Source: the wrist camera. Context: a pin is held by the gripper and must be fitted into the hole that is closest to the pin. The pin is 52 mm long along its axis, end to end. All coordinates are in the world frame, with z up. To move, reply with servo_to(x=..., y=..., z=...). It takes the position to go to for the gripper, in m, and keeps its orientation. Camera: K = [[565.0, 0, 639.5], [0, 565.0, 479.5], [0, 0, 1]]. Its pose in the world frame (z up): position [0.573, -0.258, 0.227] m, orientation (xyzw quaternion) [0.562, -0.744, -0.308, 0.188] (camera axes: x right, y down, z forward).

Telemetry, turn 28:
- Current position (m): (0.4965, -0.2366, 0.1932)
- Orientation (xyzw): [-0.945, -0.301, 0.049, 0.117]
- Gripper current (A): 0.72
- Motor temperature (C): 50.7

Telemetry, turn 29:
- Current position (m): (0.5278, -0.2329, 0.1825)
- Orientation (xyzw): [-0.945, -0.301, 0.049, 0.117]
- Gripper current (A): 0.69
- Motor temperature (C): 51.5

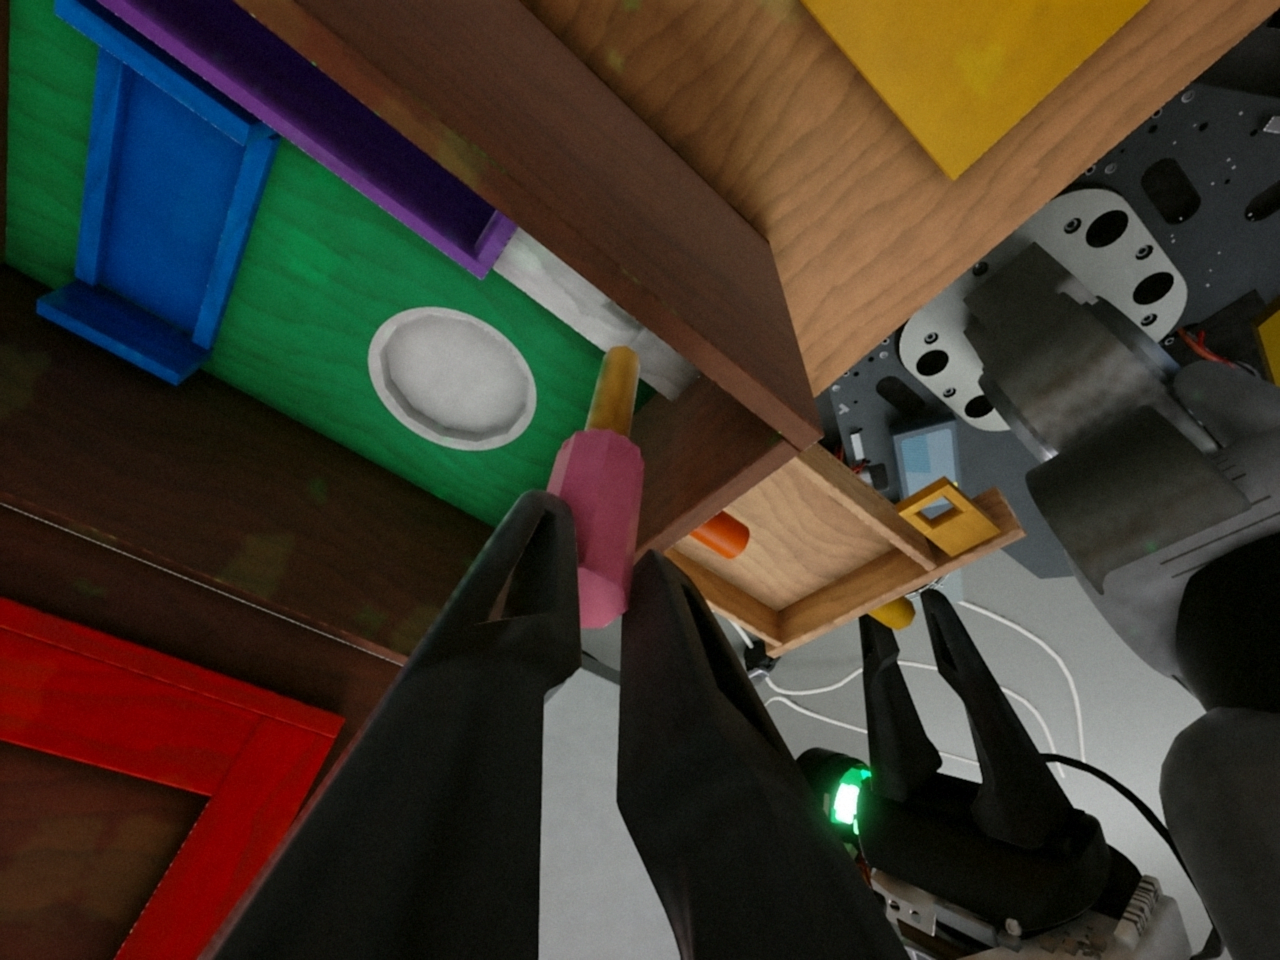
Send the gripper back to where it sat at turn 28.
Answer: servo_to(x=0.4965, y=-0.2366, z=0.1932)
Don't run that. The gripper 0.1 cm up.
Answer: servo_to(x=0.5278, y=-0.2329, z=0.1835)
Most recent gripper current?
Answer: 0.69 A
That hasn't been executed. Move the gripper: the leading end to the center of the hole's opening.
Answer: servo_to(x=0.5307, y=-0.2349, z=0.1698)
